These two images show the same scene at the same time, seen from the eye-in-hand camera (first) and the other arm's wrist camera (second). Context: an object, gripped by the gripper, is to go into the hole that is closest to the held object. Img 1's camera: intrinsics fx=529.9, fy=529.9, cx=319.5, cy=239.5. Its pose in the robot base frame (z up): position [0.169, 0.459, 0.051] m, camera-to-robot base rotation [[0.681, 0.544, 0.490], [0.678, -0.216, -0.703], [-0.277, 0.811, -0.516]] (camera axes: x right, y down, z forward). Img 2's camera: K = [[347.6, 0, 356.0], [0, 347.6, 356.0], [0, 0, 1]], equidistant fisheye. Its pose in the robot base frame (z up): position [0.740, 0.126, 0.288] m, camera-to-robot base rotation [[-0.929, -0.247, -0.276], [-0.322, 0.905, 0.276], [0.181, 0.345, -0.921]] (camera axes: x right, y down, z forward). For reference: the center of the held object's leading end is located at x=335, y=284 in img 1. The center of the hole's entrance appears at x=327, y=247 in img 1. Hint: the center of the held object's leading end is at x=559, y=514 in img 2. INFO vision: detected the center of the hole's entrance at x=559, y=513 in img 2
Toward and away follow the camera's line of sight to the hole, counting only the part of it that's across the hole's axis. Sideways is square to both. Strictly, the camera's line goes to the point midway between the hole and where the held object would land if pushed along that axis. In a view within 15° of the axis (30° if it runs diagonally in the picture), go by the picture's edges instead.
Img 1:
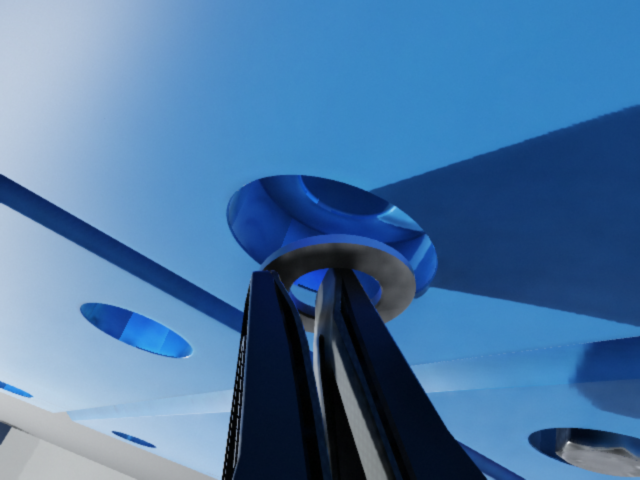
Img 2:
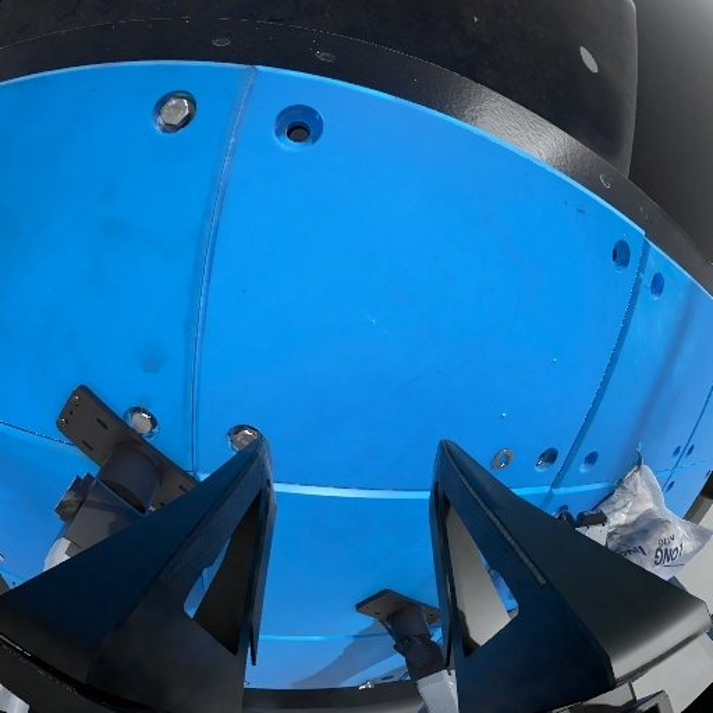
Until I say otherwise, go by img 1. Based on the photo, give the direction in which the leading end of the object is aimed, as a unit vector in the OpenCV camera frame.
[0.00, -0.77, 0.64]
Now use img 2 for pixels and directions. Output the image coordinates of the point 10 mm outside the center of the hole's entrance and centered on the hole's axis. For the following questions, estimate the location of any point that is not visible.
x=562, y=517
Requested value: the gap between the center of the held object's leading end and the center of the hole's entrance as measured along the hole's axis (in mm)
5
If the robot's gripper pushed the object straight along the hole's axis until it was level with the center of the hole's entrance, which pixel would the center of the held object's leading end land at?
x=558, y=513
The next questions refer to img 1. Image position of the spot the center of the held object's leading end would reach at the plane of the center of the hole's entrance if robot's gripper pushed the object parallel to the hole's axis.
x=341, y=263
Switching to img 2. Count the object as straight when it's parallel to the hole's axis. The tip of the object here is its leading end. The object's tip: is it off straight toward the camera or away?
Toward, by 2°.
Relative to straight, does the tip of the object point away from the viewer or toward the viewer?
toward
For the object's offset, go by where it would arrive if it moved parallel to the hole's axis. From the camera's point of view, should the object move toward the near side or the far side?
Toward the far side.
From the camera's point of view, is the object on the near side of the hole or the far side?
The near side.
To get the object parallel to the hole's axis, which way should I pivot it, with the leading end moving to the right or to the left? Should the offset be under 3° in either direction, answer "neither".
left
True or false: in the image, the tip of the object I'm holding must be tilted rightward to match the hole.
False
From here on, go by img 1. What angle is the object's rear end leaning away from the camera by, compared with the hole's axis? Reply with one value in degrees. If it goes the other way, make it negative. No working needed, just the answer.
-10
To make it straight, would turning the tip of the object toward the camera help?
Yes
